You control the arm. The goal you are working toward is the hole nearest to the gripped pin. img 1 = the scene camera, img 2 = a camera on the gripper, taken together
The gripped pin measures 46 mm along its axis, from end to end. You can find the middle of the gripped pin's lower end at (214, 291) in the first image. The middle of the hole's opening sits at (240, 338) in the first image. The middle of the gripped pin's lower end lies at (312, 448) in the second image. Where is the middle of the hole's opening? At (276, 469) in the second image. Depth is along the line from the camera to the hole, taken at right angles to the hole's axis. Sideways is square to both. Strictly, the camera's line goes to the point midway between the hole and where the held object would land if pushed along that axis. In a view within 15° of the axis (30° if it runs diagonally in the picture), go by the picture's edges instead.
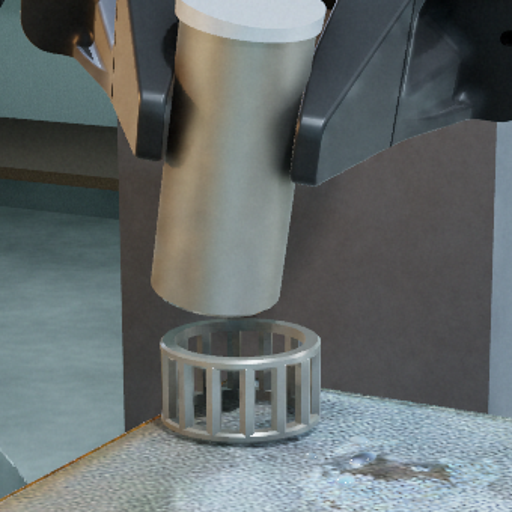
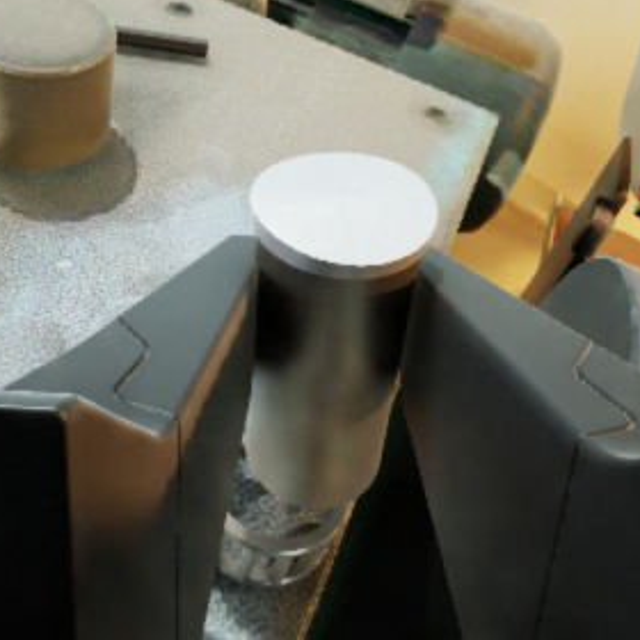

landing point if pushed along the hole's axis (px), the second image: (301, 472)
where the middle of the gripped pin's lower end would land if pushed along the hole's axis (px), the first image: (215, 338)

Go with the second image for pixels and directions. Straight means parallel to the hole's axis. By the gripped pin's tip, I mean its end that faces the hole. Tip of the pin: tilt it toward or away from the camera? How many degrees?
Away, 5.1°

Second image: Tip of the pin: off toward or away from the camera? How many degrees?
Toward, 5.1°
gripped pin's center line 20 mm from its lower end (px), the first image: (230, 169)
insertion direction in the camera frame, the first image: [0.01, 0.96, 0.28]

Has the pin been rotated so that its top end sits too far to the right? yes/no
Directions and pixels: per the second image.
no
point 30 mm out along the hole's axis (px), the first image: (239, 145)
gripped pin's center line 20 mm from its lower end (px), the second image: (324, 354)
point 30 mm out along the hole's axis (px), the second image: (321, 360)
